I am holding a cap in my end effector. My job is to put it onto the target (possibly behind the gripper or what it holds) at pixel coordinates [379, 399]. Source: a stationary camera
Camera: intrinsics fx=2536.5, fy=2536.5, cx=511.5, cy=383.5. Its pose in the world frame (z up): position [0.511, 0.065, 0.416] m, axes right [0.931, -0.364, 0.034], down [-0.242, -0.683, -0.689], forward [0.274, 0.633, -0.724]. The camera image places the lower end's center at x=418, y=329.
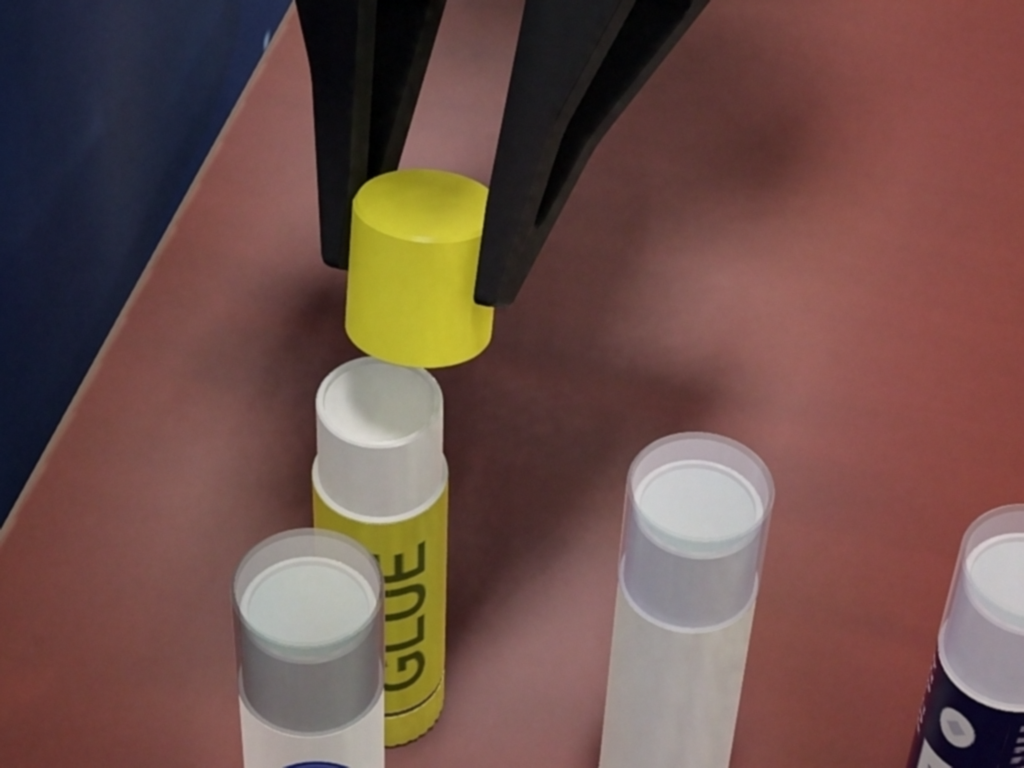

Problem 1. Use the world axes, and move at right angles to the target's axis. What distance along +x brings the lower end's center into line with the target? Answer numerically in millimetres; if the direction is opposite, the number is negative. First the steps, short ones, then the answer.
Move right ≈ -6.7 mm, along [0.94, -0.34, 0.00]
Move farther from the camera ≈ -0.1 mm, along [0.34, 0.94, 0.00]
x: -6.7 × 0.94 + -0.1 × 0.34 = -6.3 mm
=> -6.3
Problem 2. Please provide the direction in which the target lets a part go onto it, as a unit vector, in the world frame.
[0.00, 0.00, -1.00]
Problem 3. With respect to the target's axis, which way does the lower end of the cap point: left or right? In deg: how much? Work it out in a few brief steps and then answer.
Lower end at x=418, y=329
20 mm back along its center line: x=426, y=227
If it were straight, that would be at x=419, y=244
The difference has a component of 7.3 px right
At about 5.99 px/mm, that's 7.3 / 5.99 = 1.2 mm
Its upper end leans asin(1.2 / 20) = 3° that way, so its lower end points left
=> 3° left
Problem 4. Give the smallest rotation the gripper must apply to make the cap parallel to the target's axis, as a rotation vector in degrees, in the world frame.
[12, -8, 0]
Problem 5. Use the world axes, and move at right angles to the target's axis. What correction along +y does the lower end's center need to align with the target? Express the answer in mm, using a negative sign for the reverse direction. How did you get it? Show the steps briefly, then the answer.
Move right ≈ -6.7 mm, along [0.94, -0.34, 0.00]
Move farther from the camera ≈ -0.1 mm, along [0.34, 0.94, 0.00]
y: -6.7 × -0.34 + -0.1 × 0.94 = 2.2 mm
=> 2.2
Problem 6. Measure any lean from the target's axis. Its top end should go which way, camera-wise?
Toward the camera.
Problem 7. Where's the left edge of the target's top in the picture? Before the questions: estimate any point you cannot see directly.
x=315, y=399
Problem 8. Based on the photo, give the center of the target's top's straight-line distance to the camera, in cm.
44.9 cm
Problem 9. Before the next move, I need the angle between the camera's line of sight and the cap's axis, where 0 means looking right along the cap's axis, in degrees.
59
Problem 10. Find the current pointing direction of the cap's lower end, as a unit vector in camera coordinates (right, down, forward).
[-0.09, 0.84, 0.53]
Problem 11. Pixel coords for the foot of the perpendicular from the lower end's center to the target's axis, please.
x=379, y=329
